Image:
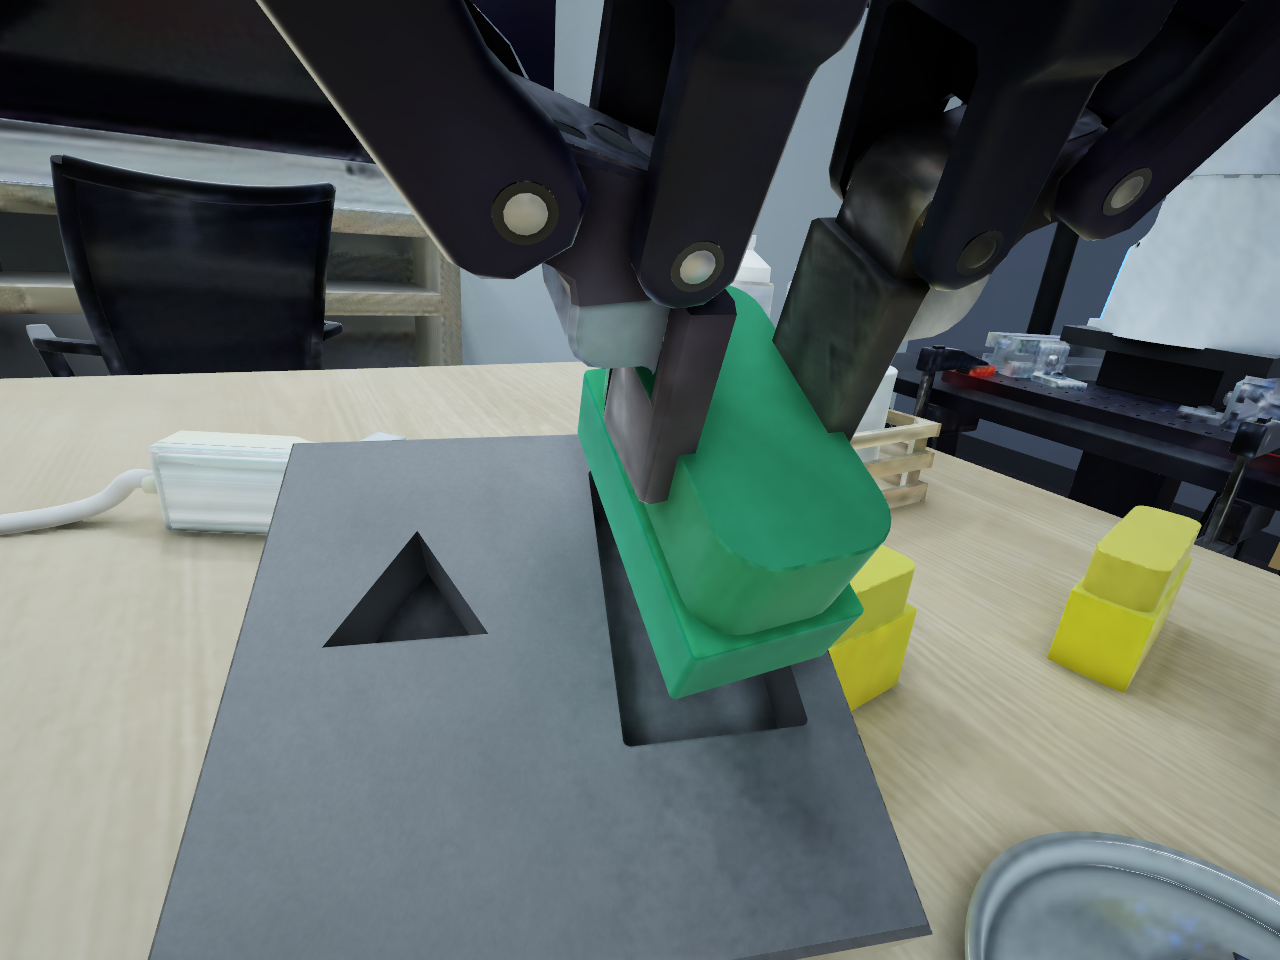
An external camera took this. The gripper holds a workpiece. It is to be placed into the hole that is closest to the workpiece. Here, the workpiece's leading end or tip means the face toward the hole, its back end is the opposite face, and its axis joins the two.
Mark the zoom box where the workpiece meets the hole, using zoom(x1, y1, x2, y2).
zoom(330, 300, 990, 960)
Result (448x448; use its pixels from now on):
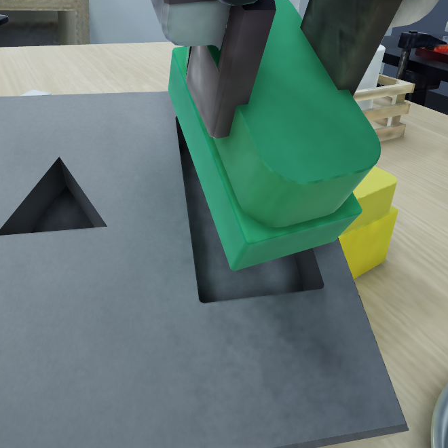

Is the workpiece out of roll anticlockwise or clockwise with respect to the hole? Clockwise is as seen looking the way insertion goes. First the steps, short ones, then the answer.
Across its leading end, its midline runs from (194, 167) to (289, 147)
Matched to the hole, that would run from (192, 159) to (292, 155)
So it's rolled about 10° anticlockwise
Answer: Anticlockwise

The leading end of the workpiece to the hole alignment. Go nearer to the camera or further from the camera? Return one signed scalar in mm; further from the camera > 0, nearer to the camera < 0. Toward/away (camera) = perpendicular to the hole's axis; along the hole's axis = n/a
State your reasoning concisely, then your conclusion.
Leading end at (244, 157), hole at (240, 190)
Gap along the axis ≈ 12.7 mm
Pushed straight in, it lands at (237, 181)
Its miss has a component of 8.4 px further from the camera
Scale that way ≈ 2.57 px/mm
Offset = 8.4 / 2.57 = 3.3 mm
Answer: -3.3

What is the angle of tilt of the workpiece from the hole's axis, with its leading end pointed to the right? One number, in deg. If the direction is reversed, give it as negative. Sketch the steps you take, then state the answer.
Leading end at (244, 157)
30 mm back along its center line: (269, 92)
If it were straight, that would be at (263, 85)
The difference has a component of 7.9 px to the right
At about 4.01 px/mm, that's 7.9 / 4.01 = 2.0 mm
Its back end leans asin(2.0 / 30) = 4° that way, so its leading end points to the left
Answer: -4

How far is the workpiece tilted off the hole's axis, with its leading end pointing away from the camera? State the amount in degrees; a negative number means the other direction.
4

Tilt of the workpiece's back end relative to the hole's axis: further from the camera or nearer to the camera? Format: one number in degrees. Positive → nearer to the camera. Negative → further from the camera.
4

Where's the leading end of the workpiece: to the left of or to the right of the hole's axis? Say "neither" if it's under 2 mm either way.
neither

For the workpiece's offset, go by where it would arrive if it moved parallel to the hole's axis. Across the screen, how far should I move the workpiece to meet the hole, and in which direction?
1.6 mm to the right

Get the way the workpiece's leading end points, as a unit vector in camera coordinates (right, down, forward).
[-0.15, 0.60, 0.79]

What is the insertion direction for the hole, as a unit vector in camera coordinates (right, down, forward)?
[-0.10, 0.66, 0.74]

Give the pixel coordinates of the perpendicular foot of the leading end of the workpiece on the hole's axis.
(246, 167)
